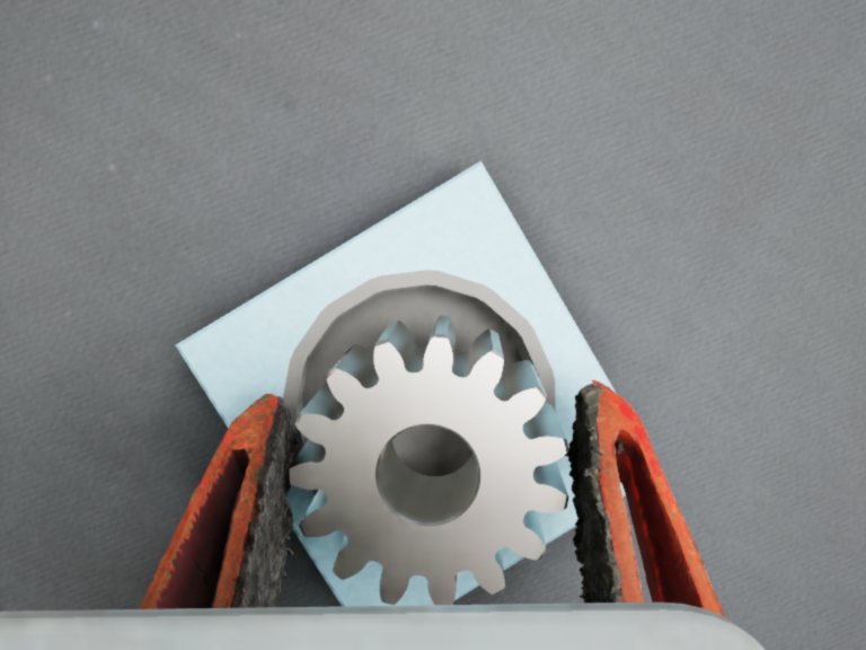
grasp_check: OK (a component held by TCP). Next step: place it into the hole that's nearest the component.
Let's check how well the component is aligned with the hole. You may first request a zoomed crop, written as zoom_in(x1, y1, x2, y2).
zoom_in(170, 120, 690, 640)
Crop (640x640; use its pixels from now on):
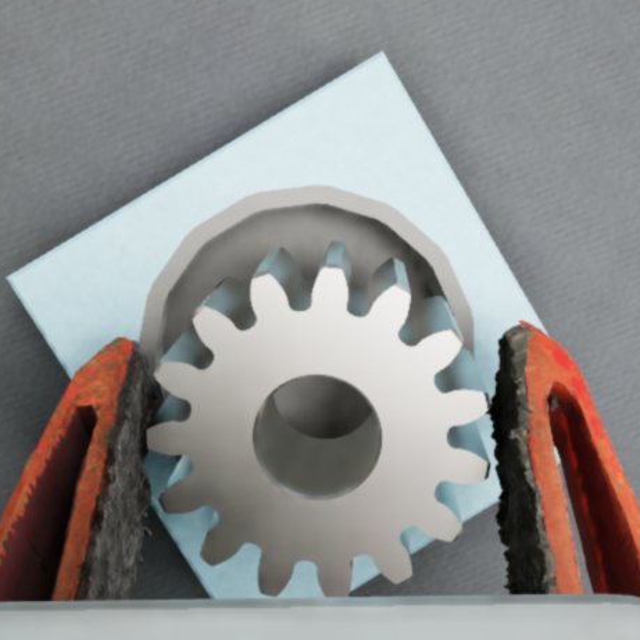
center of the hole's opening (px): (308, 355)
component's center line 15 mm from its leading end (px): (320, 415)
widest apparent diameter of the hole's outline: 302 px
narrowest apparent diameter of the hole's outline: 296 px
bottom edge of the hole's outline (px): (308, 503)
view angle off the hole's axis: 10°
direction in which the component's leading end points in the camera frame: [0.04, -0.12, 0.99]
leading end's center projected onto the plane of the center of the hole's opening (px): (321, 378)
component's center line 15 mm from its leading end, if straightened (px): (333, 410)
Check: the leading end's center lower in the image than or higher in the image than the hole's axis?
lower
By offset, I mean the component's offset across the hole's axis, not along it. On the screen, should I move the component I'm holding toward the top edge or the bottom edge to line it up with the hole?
top
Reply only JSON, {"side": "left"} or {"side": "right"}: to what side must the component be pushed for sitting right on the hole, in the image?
{"side": "left"}
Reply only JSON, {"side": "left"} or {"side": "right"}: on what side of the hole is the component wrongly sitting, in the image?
{"side": "right"}
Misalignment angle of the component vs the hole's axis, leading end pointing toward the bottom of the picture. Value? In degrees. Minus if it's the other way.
-3
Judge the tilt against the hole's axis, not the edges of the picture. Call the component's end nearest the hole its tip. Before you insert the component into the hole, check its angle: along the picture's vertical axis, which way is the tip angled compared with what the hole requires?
Up
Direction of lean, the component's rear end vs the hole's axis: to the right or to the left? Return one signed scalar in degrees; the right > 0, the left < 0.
-6
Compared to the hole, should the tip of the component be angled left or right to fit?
Left.
